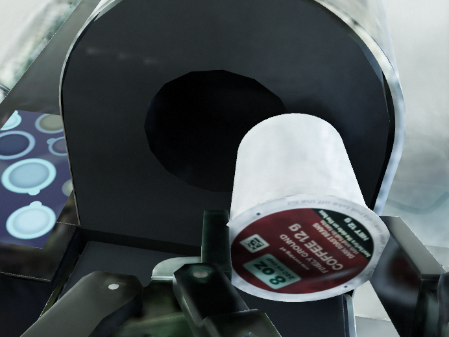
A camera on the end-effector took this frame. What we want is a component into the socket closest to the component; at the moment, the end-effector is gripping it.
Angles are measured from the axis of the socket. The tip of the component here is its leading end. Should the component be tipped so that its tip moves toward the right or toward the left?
Its tip should move toward the right.
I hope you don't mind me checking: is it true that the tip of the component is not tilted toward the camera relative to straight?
No
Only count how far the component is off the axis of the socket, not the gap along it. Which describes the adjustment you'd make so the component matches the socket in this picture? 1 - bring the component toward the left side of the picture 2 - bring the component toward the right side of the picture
1
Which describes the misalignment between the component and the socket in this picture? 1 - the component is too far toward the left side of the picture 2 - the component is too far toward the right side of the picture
2
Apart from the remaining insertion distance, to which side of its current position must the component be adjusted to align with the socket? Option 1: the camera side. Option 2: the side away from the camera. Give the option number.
2
